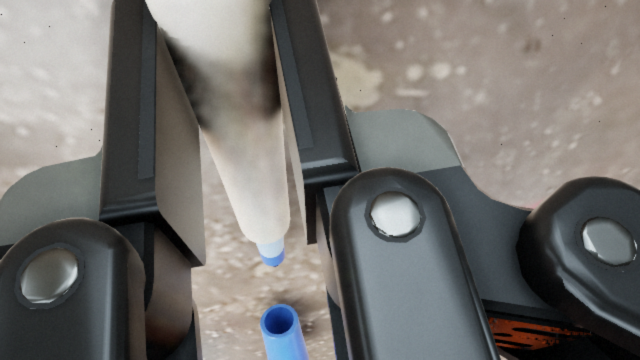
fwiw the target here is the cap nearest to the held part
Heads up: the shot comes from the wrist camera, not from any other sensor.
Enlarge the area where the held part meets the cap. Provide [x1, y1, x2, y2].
[170, 140, 390, 360]
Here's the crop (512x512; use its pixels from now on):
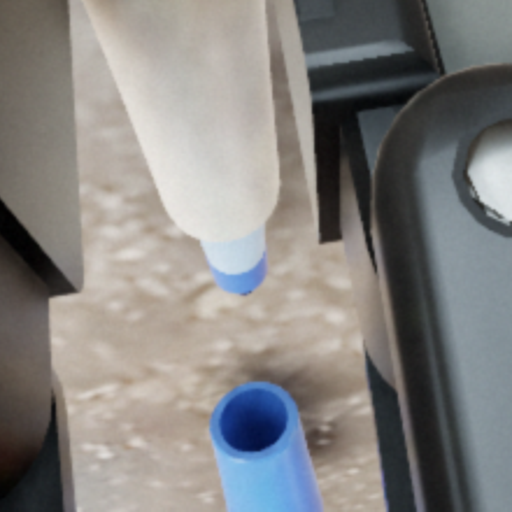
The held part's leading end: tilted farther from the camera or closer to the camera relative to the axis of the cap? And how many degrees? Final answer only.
12.7 deg farther
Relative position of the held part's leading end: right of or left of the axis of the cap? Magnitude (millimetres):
3.3 mm right
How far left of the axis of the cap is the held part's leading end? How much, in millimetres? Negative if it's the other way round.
-3.3
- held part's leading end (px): [245, 289]
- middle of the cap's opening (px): [253, 419]
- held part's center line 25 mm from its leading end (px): [224, 201]
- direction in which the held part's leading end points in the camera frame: [0.01, 0.59, 0.80]
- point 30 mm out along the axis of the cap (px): [226, 311]
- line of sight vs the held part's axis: 25.3 deg
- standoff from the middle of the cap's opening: 33.9 mm
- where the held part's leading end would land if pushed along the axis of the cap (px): [273, 414]
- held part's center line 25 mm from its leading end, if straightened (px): [217, 166]
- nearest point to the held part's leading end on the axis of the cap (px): [222, 295]
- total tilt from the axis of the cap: 12.7 deg
